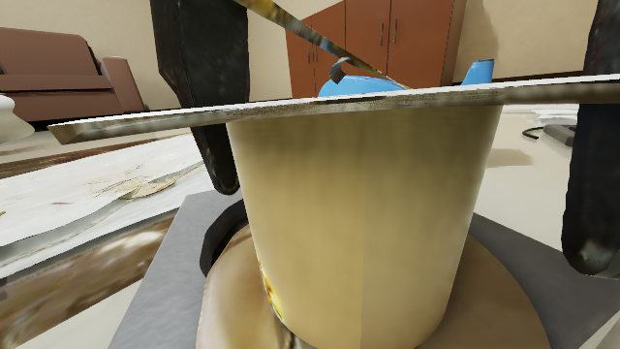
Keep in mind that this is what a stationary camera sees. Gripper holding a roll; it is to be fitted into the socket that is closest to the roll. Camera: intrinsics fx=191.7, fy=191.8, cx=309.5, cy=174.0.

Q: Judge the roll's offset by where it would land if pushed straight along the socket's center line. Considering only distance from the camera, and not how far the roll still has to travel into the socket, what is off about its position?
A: It is too close to the camera

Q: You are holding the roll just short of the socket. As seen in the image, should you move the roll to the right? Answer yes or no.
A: No

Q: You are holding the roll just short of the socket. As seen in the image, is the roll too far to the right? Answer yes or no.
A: Yes

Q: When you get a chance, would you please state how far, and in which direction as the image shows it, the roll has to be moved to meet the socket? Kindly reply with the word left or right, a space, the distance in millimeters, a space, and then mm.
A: left 12.9 mm
